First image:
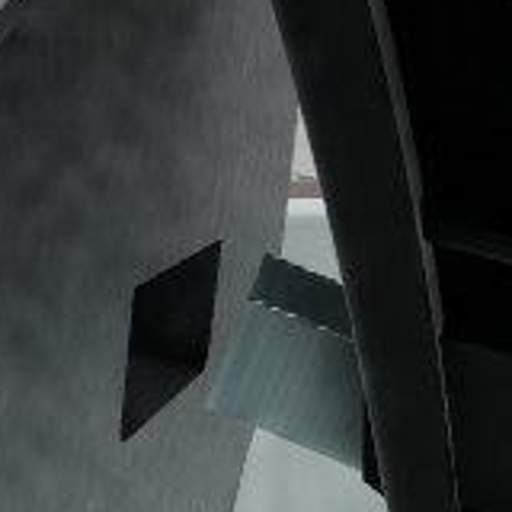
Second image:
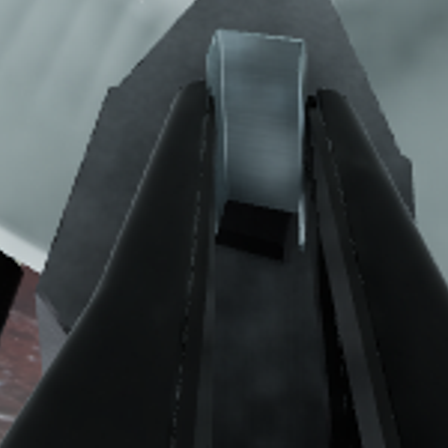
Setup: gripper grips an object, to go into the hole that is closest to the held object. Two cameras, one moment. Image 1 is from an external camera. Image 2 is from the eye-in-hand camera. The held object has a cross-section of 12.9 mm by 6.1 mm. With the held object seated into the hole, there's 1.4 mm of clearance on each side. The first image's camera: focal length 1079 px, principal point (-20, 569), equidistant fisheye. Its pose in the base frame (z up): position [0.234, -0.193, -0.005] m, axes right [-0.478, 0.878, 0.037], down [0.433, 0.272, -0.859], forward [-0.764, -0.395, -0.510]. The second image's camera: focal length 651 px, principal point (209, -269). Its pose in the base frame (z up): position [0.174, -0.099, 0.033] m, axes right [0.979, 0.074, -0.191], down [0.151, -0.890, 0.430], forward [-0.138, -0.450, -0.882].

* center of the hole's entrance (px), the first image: (175, 333)
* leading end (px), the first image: (237, 323)
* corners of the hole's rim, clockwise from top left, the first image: (133, 288), (222, 237), (206, 368), (118, 448)
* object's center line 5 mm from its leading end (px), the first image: (323, 359)
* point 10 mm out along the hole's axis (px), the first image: (343, 372)
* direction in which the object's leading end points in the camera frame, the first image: [-0.91, -0.39, 0.14]
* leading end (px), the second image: (261, 222)
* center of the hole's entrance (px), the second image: (241, 217)
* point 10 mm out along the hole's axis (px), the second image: (248, 179)
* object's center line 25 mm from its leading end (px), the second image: (257, 76)
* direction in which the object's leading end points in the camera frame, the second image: [0.04, 0.98, 0.21]
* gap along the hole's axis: 4.3 mm
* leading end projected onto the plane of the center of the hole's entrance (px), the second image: (258, 238)
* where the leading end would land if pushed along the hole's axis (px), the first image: (162, 307)

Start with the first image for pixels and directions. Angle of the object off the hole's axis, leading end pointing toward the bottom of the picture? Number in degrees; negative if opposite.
-9.6

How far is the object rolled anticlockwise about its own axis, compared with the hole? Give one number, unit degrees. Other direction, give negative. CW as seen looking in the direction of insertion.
-3.0

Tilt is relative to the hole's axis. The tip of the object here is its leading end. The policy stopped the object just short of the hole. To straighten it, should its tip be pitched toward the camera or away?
Its tip should be pitched away from the camera.

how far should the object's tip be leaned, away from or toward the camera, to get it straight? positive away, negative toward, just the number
+12.9°

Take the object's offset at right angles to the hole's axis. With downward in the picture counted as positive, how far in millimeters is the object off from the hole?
-1.3 mm

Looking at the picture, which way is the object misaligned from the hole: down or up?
Up

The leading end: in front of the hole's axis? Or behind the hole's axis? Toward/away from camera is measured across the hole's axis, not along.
in front

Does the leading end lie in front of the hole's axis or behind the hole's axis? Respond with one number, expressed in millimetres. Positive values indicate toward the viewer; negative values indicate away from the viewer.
3.4

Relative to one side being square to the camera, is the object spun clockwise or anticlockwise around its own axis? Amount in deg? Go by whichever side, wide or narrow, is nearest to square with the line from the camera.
anticlockwise, 14.7 deg

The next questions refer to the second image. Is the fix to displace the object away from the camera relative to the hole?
Yes

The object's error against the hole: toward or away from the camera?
Toward
